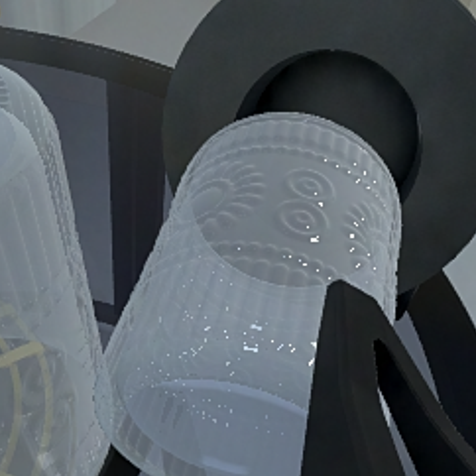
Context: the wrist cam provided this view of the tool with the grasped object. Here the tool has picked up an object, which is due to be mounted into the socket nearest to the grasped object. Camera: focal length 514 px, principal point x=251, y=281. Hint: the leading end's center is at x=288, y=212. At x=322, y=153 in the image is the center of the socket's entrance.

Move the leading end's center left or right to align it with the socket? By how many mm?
6 mm right
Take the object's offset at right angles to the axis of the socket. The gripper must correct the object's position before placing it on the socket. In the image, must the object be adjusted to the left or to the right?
To the right
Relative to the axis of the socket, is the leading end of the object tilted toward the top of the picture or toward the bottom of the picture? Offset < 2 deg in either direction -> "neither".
Up
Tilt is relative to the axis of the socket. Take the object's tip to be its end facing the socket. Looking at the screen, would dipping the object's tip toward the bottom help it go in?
Yes
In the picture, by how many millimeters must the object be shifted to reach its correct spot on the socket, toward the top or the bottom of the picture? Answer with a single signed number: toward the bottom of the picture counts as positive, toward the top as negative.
-14 mm
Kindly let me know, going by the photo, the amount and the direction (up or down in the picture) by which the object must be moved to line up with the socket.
Up, 14 mm
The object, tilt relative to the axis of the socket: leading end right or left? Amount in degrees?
2 deg left
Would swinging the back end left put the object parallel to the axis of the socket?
Yes
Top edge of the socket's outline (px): x=327, y=49
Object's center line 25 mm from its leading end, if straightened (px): x=274, y=234
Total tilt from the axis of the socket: 19 deg
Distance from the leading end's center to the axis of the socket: 15 mm
